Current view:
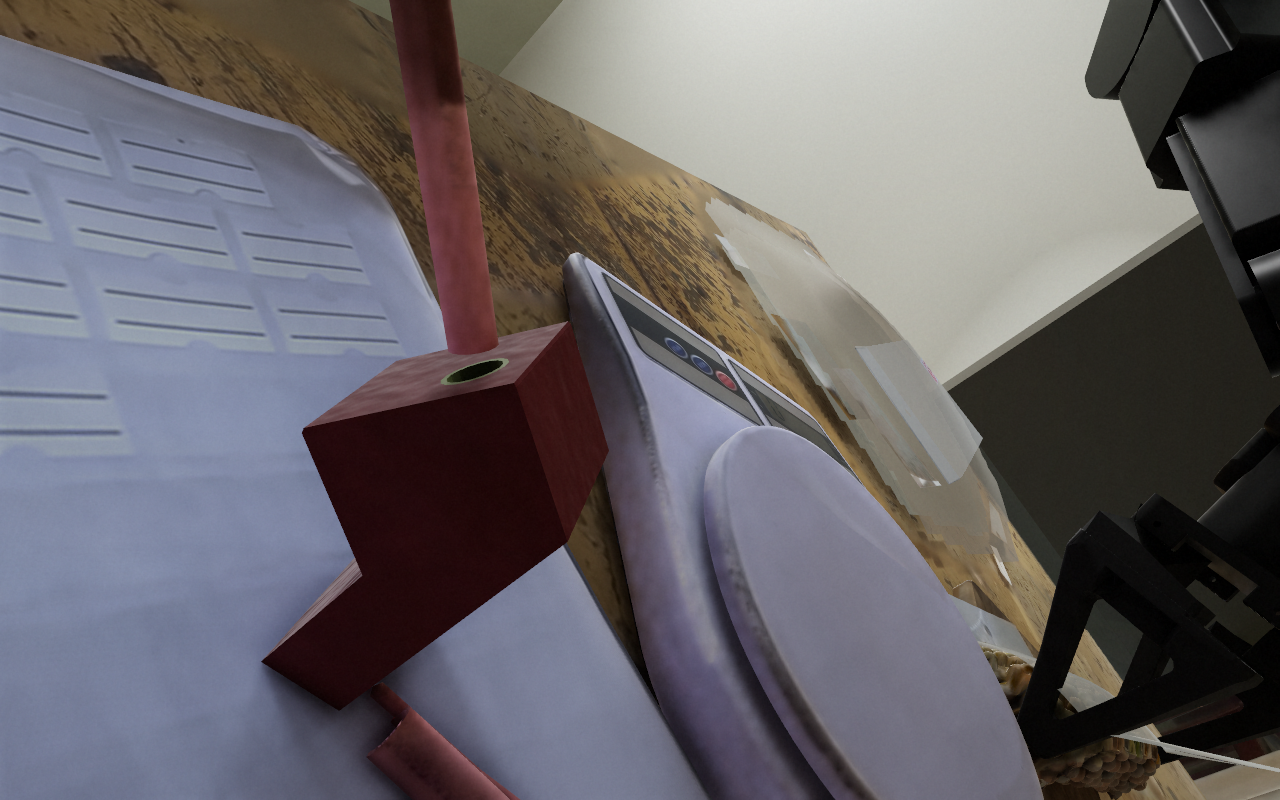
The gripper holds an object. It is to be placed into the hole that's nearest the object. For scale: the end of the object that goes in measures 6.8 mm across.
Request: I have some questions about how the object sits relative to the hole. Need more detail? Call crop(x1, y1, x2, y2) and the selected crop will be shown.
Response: crop(330, 170, 630, 470)
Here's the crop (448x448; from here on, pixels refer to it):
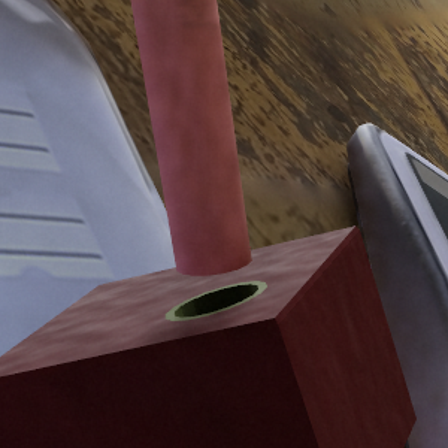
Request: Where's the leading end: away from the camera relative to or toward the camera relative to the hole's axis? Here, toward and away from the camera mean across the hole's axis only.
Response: Toward
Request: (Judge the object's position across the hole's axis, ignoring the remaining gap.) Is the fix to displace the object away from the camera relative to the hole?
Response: Yes
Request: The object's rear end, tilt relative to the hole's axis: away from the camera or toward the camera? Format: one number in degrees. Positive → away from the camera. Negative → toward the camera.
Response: -6
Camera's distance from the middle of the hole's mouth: 11.6 cm
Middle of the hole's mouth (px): [216, 300]
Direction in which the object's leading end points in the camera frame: [0.07, 0.93, 0.36]
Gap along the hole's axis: 3.0 mm
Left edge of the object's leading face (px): [177, 280]
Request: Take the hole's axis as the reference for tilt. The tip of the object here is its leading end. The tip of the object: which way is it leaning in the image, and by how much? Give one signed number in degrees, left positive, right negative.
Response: 10°
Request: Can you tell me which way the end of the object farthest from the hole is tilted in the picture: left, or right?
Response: Right
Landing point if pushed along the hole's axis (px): [226, 305]
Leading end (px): [215, 274]
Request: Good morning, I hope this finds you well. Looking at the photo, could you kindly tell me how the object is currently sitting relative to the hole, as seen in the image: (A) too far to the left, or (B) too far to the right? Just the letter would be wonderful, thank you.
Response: B
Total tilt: 11°
